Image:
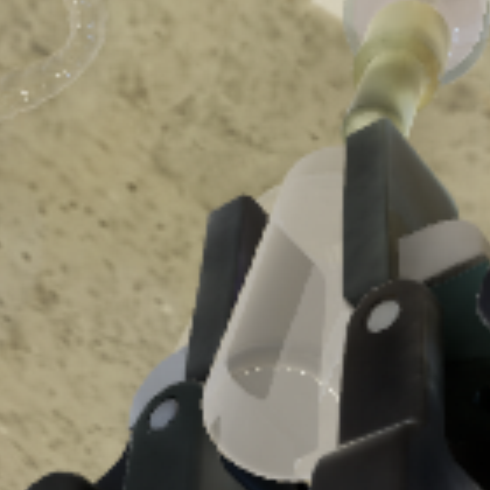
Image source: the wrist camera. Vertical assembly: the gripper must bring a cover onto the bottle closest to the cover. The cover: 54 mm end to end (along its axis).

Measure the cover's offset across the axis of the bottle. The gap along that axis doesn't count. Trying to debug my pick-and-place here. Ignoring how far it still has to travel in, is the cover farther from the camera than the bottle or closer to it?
Closer
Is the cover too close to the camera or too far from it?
Too close
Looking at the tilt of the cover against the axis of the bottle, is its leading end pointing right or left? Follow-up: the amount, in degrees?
Left, 2°
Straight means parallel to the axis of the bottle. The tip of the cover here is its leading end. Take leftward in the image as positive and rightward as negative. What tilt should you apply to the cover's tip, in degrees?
-2°
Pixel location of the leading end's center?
(345, 206)
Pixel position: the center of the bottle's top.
(372, 136)
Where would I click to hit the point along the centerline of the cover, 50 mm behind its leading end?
(291, 404)
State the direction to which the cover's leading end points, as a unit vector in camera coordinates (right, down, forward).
[0.10, -0.46, 0.88]
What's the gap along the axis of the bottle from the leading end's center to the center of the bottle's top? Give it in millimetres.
32 mm
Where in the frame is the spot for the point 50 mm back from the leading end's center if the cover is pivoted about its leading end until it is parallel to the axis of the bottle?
(276, 405)
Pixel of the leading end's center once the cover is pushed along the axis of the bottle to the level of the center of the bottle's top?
(375, 119)
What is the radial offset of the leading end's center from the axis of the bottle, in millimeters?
3 mm
